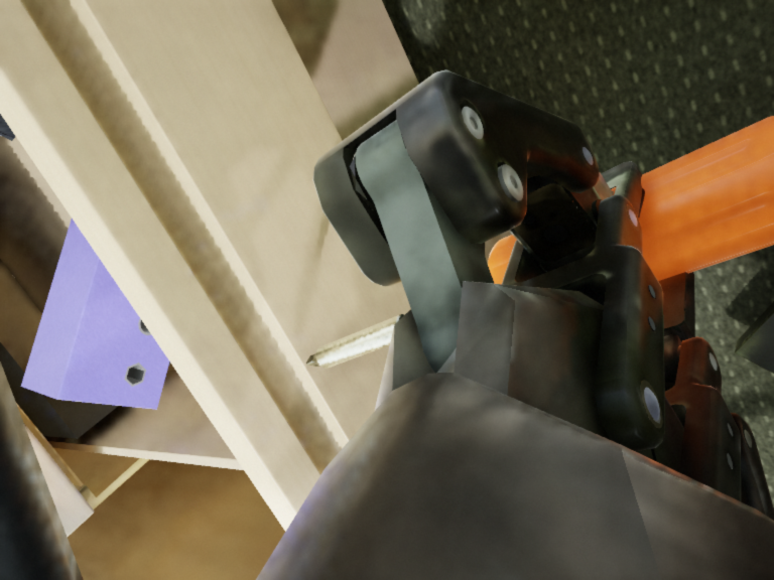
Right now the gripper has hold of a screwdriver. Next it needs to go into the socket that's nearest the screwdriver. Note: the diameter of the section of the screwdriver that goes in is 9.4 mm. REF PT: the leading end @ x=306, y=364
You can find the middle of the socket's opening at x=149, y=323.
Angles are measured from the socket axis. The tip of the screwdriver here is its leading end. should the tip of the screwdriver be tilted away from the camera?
no
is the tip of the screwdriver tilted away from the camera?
yes
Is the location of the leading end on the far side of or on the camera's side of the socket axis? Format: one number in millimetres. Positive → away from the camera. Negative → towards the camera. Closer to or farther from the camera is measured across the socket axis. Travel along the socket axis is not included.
-6.5
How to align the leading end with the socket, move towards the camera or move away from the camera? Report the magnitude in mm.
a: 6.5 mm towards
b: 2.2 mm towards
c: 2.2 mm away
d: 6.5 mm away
d
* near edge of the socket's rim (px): x=140, y=321
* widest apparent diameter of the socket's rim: 20 px
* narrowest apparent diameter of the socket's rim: 17 px
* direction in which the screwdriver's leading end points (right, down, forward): [-0.72, 0.33, 0.61]
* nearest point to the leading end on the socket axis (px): x=318, y=354
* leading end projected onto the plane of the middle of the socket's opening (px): x=137, y=329
